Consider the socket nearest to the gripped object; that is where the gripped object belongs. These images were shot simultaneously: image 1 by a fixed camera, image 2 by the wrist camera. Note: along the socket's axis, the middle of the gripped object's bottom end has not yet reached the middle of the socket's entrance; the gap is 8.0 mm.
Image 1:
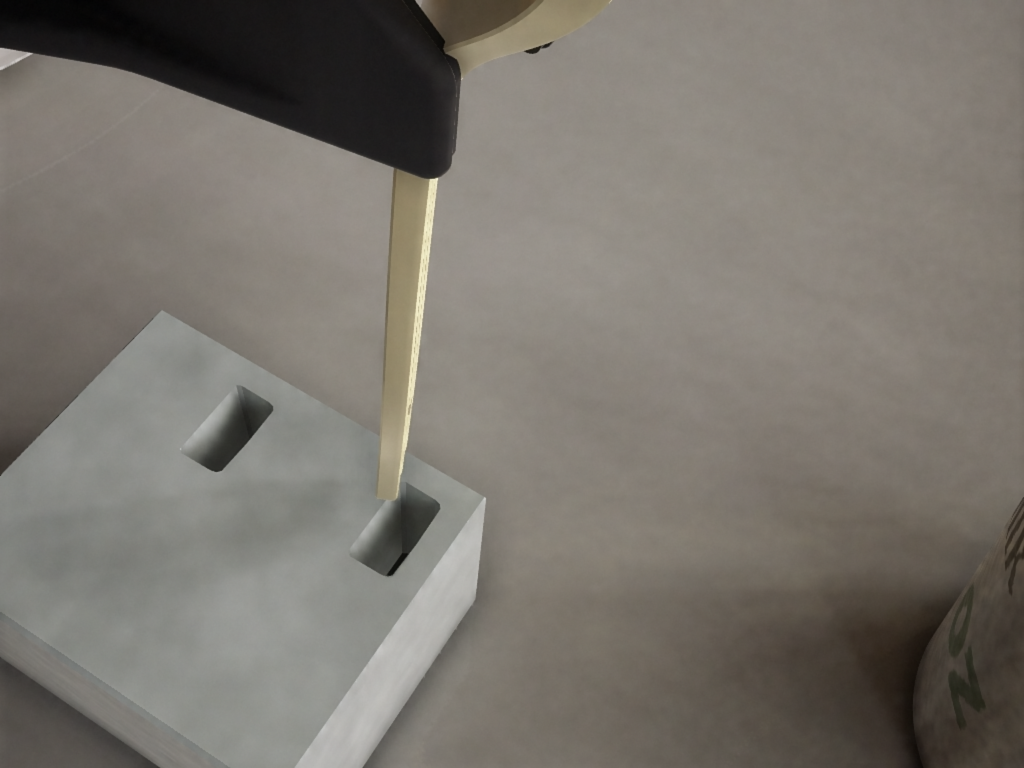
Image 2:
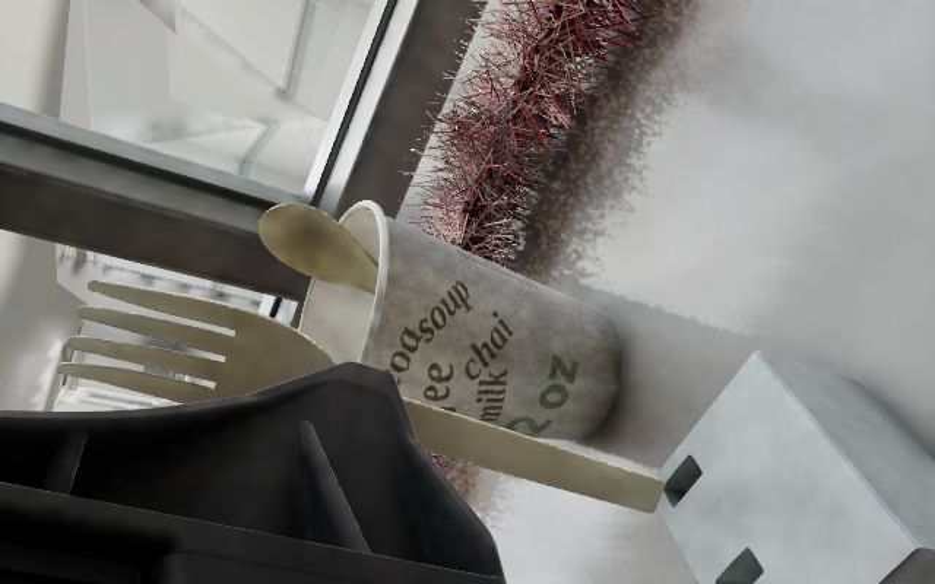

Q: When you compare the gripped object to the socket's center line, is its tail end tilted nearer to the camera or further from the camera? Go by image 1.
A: nearer

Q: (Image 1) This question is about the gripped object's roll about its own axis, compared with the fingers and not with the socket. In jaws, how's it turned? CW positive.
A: -24°

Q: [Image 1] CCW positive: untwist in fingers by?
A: -24°

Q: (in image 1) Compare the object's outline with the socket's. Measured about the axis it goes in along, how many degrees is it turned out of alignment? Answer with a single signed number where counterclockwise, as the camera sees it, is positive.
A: +25 degrees

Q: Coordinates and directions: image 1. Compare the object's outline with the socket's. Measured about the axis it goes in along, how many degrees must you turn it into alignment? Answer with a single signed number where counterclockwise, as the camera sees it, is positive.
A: -25 degrees

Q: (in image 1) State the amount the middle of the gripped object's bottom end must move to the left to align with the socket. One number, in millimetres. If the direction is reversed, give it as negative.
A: 0

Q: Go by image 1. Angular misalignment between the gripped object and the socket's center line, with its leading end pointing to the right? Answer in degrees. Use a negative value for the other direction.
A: -3

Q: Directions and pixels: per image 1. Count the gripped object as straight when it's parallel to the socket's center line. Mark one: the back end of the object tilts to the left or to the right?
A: right

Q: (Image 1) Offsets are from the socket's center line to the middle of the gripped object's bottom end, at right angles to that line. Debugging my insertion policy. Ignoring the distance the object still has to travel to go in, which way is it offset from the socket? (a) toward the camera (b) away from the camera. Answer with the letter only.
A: b

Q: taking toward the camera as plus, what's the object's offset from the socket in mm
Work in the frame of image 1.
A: -5 mm
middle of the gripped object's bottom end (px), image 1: [391, 471]
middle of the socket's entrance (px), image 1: [396, 528]
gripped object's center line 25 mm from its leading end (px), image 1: [399, 394]
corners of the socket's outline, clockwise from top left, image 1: [401, 479], [444, 504], [390, 580], [345, 553]
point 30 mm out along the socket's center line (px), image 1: [392, 428]
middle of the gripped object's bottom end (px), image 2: [657, 496]
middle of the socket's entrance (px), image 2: [681, 480]
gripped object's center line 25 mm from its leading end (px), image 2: [581, 474]
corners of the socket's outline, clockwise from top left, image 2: [690, 452], [703, 473], [673, 509], [661, 487]
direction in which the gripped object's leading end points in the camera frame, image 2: [0.87, 0.33, 0.36]
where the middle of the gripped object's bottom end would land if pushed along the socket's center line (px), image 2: [679, 500]
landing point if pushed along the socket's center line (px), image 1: [392, 496]
